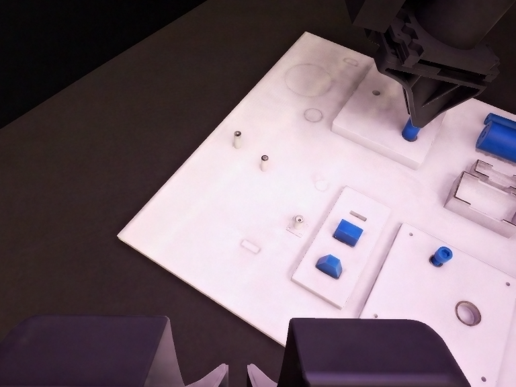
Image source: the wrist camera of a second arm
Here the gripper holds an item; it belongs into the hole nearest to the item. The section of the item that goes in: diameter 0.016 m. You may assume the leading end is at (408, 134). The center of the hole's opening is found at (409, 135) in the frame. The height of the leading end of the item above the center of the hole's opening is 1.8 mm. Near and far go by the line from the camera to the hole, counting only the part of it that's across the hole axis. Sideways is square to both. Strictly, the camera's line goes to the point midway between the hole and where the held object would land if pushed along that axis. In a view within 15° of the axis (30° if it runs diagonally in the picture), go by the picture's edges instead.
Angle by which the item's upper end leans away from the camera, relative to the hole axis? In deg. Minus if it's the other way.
0
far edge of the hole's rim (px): (412, 131)
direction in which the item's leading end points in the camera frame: [-0.04, 0.54, 0.84]
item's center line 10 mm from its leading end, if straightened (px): (412, 128)
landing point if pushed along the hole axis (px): (408, 135)
